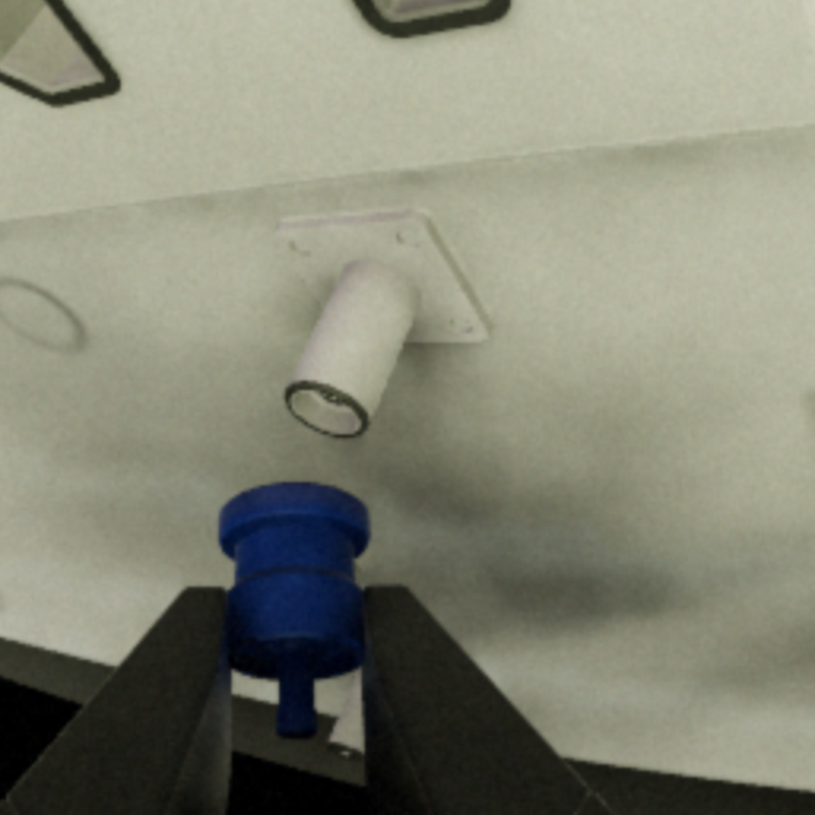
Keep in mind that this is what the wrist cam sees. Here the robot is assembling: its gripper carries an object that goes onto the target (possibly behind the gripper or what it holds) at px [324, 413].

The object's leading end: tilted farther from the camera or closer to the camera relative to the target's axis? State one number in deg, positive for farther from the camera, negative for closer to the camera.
+5.4

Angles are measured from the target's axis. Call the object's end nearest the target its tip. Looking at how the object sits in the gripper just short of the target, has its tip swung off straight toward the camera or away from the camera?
Its tip has swung 5.4° away from the camera.

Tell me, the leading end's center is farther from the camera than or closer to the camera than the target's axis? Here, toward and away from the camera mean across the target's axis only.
farther

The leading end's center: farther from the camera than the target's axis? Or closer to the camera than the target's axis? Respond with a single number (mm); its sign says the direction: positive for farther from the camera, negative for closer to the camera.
+8.5

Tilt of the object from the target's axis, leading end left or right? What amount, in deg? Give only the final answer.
left, 22.3°

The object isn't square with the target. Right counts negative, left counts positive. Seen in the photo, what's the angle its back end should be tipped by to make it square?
22.3°

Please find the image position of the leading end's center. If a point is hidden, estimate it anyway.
(293, 514)

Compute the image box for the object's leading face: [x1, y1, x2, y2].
[218, 479, 369, 545]

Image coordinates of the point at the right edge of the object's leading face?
(367, 519)

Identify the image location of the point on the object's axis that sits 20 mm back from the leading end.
(296, 716)

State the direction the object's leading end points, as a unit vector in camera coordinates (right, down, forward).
[0.00, -0.81, 0.59]

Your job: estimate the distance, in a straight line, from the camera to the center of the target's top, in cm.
10.9 cm

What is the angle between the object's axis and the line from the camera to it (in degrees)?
64.1°

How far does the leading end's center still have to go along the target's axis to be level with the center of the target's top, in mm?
6.8 mm

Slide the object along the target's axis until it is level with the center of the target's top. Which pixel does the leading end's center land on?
(320, 455)
